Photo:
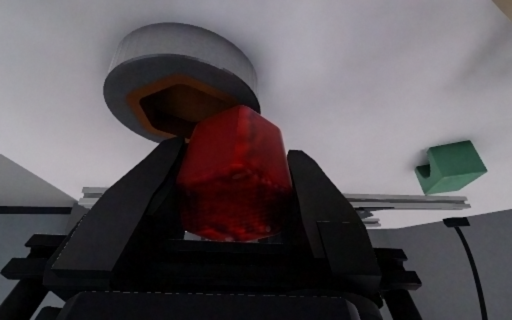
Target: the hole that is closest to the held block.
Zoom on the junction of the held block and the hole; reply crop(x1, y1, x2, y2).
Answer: crop(50, 20, 340, 310)
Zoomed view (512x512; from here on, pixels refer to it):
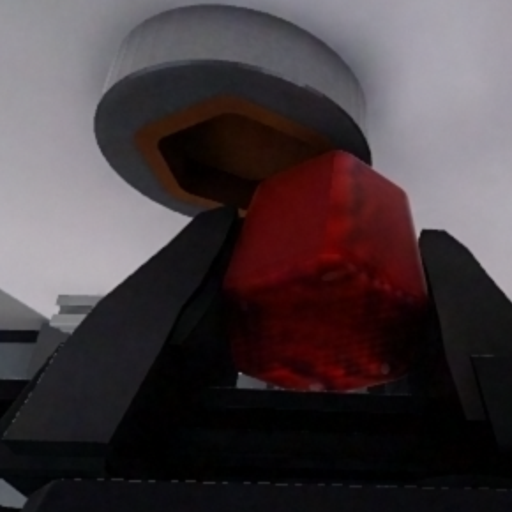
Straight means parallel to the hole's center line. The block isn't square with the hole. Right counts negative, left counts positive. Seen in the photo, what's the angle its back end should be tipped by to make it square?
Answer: -6.8°
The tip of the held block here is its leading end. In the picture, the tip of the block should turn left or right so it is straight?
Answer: left
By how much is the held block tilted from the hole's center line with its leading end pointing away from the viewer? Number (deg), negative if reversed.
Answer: +26.1
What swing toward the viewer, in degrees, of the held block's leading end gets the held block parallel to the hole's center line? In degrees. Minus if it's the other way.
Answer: +26.1
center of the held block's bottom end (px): (332, 221)
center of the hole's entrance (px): (245, 171)
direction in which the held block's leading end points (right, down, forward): [-0.01, -0.62, 0.79]
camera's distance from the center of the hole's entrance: 11.6 cm
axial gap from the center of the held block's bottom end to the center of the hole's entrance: 16 mm
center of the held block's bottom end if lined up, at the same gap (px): (240, 219)
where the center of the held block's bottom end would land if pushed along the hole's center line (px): (332, 174)
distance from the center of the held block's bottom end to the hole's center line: 25 mm
